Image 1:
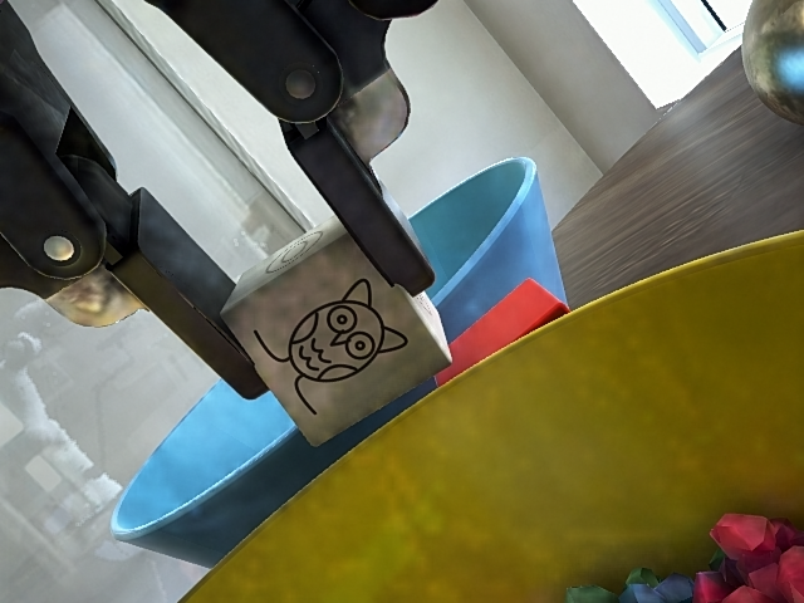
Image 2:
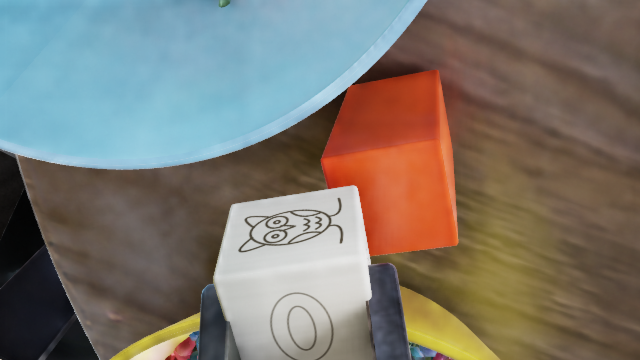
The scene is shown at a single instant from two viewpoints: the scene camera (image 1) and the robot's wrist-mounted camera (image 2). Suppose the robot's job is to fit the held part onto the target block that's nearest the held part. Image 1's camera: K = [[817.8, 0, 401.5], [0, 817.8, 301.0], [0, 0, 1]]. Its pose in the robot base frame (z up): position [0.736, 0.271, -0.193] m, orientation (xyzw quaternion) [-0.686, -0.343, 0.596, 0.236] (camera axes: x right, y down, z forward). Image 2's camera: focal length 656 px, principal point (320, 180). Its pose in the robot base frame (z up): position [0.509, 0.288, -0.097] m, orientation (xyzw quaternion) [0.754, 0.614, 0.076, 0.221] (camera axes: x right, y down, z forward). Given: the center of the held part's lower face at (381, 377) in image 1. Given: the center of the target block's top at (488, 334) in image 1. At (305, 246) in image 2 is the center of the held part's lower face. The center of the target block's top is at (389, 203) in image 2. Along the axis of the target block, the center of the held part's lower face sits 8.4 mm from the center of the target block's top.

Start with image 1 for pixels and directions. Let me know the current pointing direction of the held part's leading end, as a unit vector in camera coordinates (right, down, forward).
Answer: [0.54, 0.80, 0.26]
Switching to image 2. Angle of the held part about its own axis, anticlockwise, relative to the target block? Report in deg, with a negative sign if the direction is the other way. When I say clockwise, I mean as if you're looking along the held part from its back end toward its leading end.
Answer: -4
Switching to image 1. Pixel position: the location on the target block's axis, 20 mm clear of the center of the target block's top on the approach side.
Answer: (422, 259)
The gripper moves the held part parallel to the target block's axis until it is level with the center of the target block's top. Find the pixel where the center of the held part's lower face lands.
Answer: (410, 408)
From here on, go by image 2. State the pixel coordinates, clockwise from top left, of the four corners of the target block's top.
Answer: (318, 158), (440, 139), (459, 247), (345, 261)
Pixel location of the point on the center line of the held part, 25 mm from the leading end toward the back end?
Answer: (302, 313)
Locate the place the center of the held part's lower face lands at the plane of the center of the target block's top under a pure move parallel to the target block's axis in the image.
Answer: (311, 229)
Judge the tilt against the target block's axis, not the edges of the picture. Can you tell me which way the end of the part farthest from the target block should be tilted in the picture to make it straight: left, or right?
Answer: Left
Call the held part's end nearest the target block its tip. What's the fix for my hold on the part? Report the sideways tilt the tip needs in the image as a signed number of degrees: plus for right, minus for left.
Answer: 9°
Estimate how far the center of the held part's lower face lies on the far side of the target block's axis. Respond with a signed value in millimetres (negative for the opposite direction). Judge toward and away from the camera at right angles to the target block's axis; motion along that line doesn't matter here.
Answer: +12.4
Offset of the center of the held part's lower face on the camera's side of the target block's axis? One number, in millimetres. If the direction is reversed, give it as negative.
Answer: -12.4
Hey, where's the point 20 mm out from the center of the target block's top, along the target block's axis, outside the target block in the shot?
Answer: (384, 246)
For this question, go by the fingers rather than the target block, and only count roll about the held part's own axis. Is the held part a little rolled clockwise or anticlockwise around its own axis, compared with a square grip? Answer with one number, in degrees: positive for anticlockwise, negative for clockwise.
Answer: +2
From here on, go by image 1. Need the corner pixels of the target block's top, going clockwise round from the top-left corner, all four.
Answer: (427, 362), (529, 274), (562, 300), (440, 403)
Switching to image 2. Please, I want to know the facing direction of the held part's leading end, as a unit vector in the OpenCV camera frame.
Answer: [0.00, -0.46, 0.89]
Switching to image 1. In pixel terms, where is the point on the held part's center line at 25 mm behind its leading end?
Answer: (308, 272)
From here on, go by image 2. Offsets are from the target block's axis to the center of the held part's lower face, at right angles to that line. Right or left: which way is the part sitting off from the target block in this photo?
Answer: left
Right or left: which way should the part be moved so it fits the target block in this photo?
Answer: right
